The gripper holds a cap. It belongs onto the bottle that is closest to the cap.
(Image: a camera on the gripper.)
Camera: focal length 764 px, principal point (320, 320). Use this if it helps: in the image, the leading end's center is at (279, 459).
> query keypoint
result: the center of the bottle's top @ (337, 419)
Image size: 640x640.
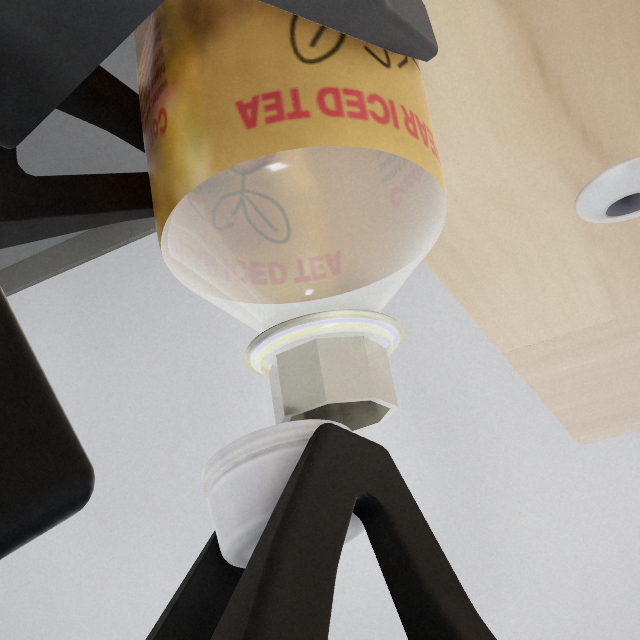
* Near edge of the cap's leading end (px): (269, 426)
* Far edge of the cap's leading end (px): (287, 488)
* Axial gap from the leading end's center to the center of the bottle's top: 6 mm
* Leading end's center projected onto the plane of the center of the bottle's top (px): (275, 430)
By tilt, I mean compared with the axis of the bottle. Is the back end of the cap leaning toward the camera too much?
Yes
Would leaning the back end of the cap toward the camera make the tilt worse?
Yes
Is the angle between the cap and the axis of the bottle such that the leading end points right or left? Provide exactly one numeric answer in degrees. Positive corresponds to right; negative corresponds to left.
-7
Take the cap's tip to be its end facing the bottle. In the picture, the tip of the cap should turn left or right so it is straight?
right
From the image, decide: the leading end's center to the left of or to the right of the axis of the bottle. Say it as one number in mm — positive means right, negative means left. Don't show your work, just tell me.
-12
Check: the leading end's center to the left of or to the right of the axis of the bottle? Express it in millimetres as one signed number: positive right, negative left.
-12
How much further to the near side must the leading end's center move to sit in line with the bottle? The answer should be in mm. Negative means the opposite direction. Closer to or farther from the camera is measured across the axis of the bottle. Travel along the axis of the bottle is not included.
1
